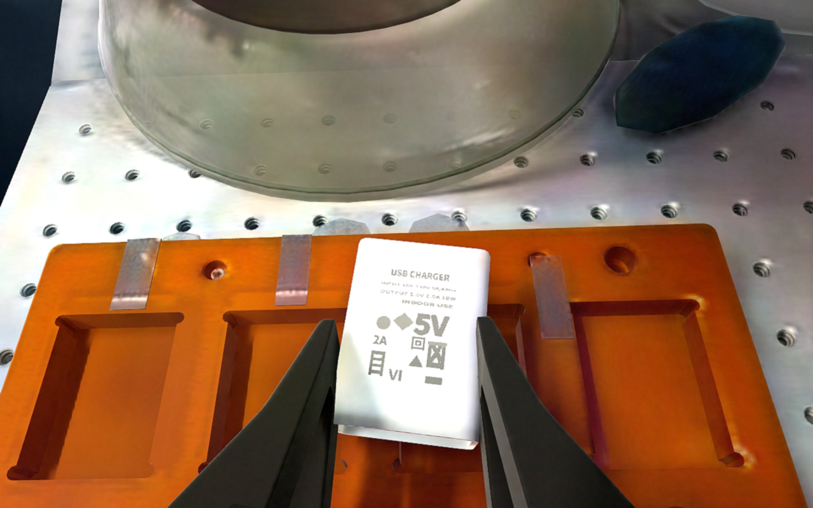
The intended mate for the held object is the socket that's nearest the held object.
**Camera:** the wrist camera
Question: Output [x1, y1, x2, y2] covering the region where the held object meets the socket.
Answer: [230, 98, 640, 508]
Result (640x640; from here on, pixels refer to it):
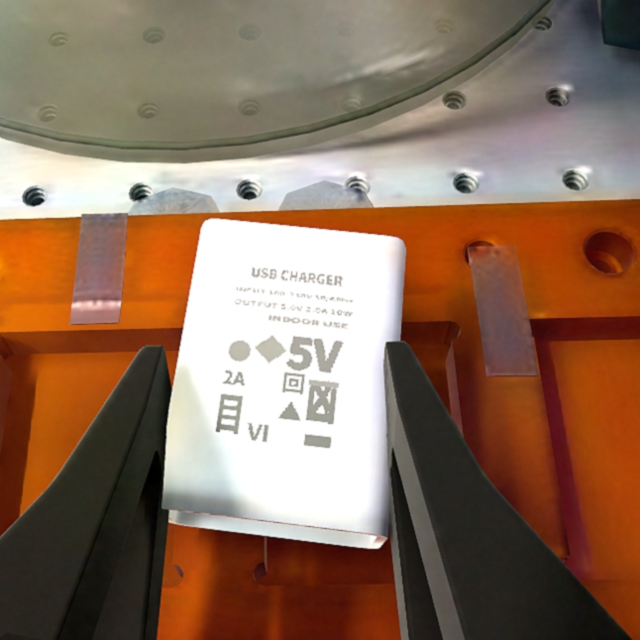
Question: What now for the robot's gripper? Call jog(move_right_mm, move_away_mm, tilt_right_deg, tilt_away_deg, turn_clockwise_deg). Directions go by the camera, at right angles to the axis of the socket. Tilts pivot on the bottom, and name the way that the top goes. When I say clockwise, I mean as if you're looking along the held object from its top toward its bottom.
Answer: jog(13.0, -4.8, -1, 9, -8)
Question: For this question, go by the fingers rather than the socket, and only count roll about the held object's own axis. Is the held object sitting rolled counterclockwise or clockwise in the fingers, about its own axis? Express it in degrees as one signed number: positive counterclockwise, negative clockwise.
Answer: -7
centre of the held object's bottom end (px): (289, 398)
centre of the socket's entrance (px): (362, 444)
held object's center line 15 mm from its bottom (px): (287, 377)
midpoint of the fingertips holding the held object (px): (275, 370)
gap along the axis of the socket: 8.0 mm
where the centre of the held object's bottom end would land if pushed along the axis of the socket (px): (290, 414)
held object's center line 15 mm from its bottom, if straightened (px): (286, 363)
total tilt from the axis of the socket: 9°
